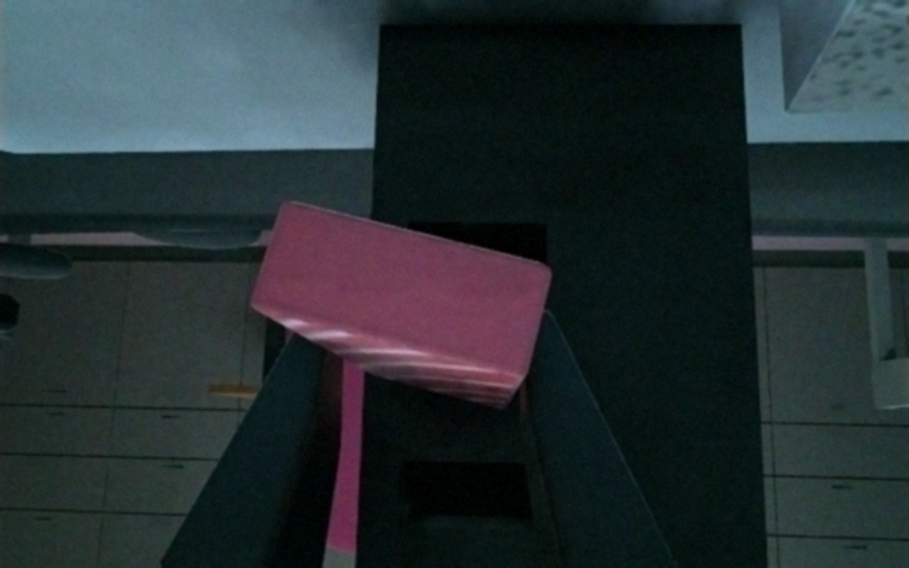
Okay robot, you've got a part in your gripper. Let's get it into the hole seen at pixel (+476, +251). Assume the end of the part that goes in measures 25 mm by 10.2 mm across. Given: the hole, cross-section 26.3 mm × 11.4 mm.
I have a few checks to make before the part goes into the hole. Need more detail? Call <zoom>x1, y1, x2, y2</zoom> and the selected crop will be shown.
<zoom>290, 110, 700, 520</zoom>
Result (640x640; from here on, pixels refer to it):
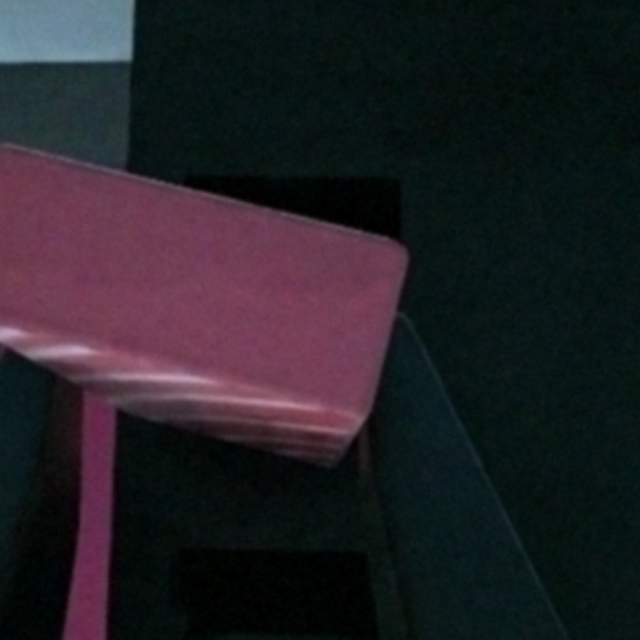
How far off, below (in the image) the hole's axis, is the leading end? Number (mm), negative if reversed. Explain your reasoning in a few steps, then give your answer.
Leading end at x=242, y=398, hole at x=291, y=222
Gap along the axis ≈ 2.0 mm
Pushed straight in, it lands at x=243, y=399
Its miss has a component of 177.3 px toward the bottom of the picture
Scale that way ≈ 8.35 px/mm
Offset = 177.3 / 8.35 = 21.2 mm
Answer: 21.2
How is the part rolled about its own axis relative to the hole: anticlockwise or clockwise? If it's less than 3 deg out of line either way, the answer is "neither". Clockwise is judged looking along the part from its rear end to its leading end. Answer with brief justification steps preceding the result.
Across its leading end, its midline runs from x=138, y=371 to x=347, y=426
Matched to the hole, that would run from x=134, y=396 to x=351, y=400
So it's rolled about 13° clockwise
Answer: clockwise
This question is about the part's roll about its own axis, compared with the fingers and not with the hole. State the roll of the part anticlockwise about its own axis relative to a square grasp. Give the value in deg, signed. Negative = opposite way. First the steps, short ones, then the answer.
Across its leading end, its midline runs from x=138, y=371 to x=347, y=426
Square in the fingers, that would run from x=134, y=400 to x=351, y=396
So it's rolled about 16° clockwise
Answer: -16
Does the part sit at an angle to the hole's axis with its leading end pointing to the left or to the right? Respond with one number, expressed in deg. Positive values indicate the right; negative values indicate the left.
0
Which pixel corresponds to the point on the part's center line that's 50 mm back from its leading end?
x=207, y=337
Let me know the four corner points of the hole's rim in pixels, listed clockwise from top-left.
x=183, y=175, x=401, y=177, x=401, y=270, x=180, y=267
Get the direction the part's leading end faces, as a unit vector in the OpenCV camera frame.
[0.04, 0.19, 0.98]
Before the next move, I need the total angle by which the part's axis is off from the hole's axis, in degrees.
0 deg
